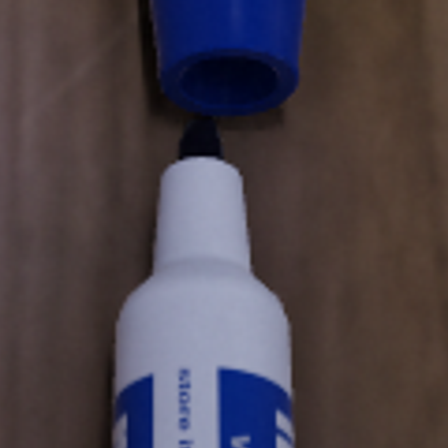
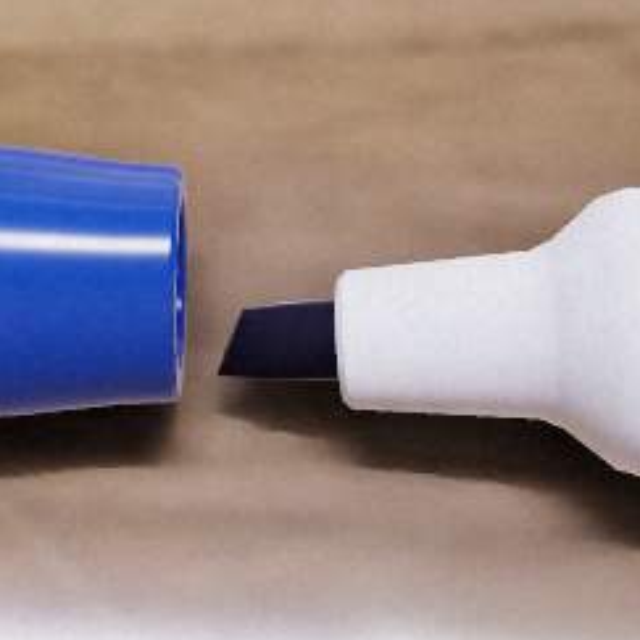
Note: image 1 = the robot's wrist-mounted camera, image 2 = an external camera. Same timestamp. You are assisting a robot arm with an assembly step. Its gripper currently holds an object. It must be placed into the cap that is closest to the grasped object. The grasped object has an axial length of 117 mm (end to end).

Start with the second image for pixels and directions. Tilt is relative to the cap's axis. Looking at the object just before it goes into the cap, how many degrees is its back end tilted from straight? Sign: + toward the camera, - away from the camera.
+6.9°
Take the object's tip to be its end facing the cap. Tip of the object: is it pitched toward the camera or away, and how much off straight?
Away, 6.9°
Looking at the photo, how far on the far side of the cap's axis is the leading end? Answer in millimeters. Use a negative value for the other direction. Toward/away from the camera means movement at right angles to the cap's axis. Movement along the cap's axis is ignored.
1.6
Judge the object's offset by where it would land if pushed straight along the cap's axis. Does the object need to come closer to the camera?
Yes.
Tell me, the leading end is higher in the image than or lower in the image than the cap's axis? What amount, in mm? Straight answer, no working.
lower, 4.7 mm
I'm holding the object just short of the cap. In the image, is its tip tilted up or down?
Down
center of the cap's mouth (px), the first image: [229, 83]
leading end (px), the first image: [195, 116]
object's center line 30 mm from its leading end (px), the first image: [197, 357]
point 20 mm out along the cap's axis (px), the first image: [231, 253]
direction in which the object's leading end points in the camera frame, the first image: [-0.01, -0.92, 0.38]
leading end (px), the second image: [213, 355]
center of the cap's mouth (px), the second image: [181, 282]
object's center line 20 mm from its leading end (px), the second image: [520, 347]
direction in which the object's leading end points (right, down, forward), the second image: [-0.98, 0.06, 0.18]
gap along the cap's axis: 2.1 mm
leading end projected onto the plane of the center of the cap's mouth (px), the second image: [181, 354]
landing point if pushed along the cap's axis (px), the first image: [195, 99]
